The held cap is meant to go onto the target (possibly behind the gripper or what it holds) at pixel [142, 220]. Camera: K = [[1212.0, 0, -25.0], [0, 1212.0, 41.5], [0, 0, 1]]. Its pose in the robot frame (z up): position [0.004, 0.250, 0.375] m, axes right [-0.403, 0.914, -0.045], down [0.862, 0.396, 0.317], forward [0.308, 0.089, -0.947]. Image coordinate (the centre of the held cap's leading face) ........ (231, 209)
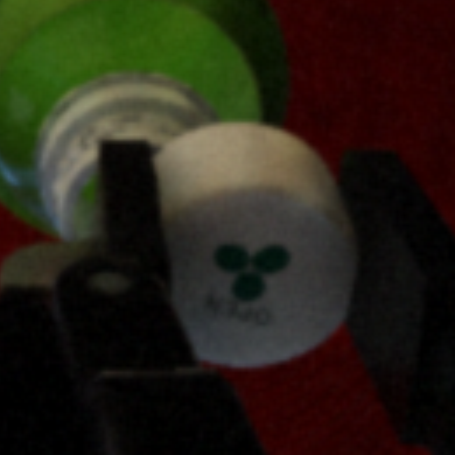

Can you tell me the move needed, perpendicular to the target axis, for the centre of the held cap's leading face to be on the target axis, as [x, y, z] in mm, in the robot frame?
[9.1, -9.3, 0.0]
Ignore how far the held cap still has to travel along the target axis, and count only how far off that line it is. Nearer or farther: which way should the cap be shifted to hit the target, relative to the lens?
Farther
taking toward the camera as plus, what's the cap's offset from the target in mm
+1 mm
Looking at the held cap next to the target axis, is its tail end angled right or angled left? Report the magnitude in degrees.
left, 2°
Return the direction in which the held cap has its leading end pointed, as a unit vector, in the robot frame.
[-0.10, -0.03, -0.99]
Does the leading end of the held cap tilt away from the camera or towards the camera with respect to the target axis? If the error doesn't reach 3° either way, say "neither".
towards
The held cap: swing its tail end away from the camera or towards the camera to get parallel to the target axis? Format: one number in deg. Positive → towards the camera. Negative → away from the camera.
6
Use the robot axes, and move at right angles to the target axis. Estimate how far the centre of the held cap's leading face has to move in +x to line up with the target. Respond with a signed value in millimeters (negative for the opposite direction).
9
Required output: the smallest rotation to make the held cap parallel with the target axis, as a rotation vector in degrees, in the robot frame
[2, -6, 0]
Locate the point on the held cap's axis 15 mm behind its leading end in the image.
(246, 270)
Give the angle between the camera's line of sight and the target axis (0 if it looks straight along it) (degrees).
27°
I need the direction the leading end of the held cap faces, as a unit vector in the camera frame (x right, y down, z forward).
[0.06, -0.42, 0.91]
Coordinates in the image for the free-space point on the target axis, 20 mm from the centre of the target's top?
(155, 288)
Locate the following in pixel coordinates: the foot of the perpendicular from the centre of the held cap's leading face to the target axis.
(145, 236)
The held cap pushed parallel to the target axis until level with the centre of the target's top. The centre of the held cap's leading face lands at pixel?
(226, 194)
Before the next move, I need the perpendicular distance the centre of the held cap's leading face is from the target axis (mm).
13 mm
